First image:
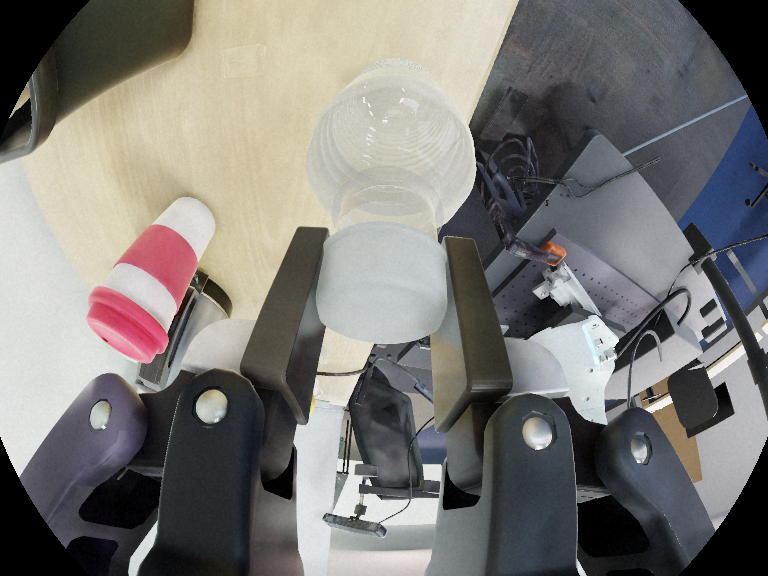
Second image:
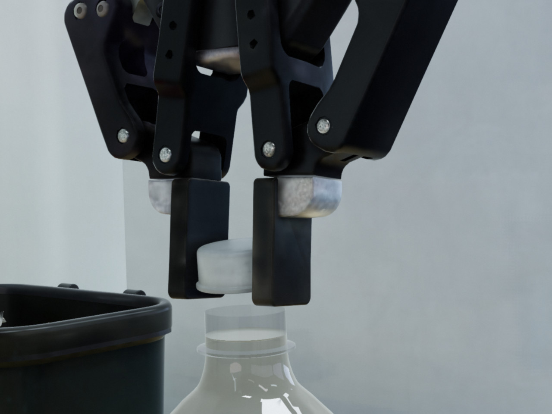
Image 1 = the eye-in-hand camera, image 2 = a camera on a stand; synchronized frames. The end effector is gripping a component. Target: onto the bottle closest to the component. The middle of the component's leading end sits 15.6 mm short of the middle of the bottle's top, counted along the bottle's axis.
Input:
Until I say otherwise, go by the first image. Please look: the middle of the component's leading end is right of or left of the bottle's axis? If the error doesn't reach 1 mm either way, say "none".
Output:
none

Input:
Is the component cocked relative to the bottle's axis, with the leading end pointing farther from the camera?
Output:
no

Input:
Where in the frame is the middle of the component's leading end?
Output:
(383, 269)

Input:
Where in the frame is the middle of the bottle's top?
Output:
(386, 226)

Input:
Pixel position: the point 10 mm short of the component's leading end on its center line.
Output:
(380, 308)

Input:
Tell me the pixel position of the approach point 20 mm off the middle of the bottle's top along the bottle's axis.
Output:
(383, 284)

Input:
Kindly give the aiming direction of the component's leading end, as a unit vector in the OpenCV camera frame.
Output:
[0.05, -0.82, 0.56]

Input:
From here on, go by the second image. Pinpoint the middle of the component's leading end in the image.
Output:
(243, 283)

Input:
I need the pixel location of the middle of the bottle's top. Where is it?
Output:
(246, 333)

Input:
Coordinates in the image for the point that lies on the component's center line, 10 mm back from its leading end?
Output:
(240, 251)

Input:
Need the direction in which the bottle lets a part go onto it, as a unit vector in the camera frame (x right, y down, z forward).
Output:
[0.03, 1.00, 0.04]

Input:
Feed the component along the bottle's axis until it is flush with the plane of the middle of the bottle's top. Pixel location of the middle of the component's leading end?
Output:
(245, 333)

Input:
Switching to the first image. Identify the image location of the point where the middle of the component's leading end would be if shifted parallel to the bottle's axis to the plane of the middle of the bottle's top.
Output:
(386, 226)

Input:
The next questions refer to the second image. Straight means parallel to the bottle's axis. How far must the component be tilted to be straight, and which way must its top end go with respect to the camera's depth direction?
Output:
5 degrees, top end away from the camera

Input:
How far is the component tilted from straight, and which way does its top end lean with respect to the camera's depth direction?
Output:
5 degrees, top end toward the camera

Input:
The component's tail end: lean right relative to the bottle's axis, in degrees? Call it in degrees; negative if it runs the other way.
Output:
-3

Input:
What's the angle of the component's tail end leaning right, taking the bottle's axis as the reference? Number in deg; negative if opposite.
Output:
-3
